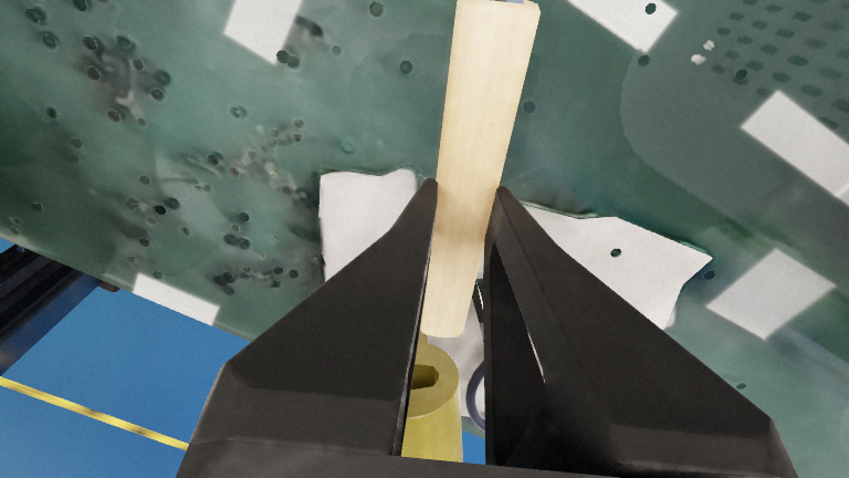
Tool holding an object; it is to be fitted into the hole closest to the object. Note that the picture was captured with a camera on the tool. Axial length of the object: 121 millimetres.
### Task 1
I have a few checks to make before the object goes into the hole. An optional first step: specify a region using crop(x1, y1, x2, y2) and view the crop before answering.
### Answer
crop(310, 210, 560, 460)
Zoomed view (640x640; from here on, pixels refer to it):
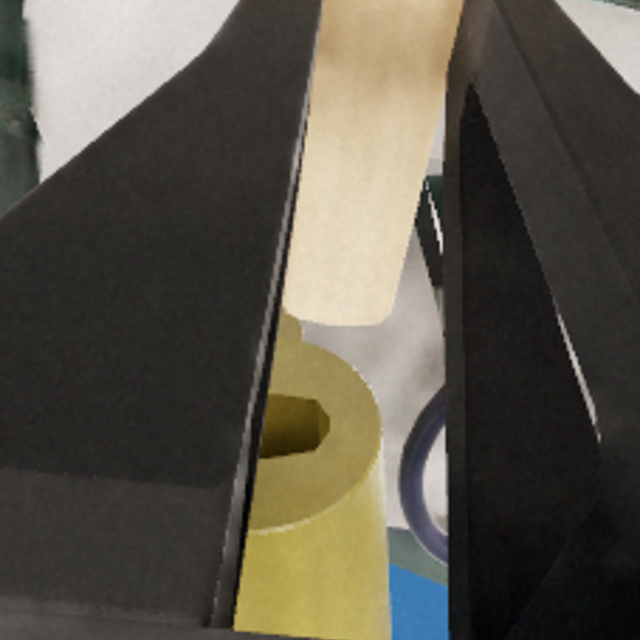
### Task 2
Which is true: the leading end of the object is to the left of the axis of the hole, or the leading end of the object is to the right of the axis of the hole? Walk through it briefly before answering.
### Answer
Leading end at (334, 309), hole at (259, 425)
Gap along the axis ≈ 24.1 mm
Pushed straight in, it lands at (343, 433)
Its miss has a component of 82.4 px right
Scale that way ≈ 6.9 px/mm
Offset = 82.4 / 6.9 = 11.9 mm
Final answer: Right
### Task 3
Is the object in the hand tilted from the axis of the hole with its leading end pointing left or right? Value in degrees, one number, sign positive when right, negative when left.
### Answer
-8
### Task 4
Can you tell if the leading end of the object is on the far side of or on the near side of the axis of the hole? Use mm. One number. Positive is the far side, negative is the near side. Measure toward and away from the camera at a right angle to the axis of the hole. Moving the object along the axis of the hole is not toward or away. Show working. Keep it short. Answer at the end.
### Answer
Leading end at (334, 309), hole at (259, 425)
Gap along the axis ≈ 24.1 mm
Pushed straight in, it lands at (343, 433)
Its miss has a component of 16.9 px to the near side
Scale that way ≈ 5.46 px/mm
Offset = 16.9 / 5.46 = 3.1 mm
Final answer: -3.1
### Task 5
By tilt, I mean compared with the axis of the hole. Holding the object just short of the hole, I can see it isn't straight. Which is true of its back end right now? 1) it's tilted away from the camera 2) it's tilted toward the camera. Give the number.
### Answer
2
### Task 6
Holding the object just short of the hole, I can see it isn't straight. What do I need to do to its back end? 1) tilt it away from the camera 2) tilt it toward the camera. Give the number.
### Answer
1
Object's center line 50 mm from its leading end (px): (384, 27)
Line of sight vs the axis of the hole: 42°
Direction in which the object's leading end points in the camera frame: [-0.08, 0.72, 0.69]
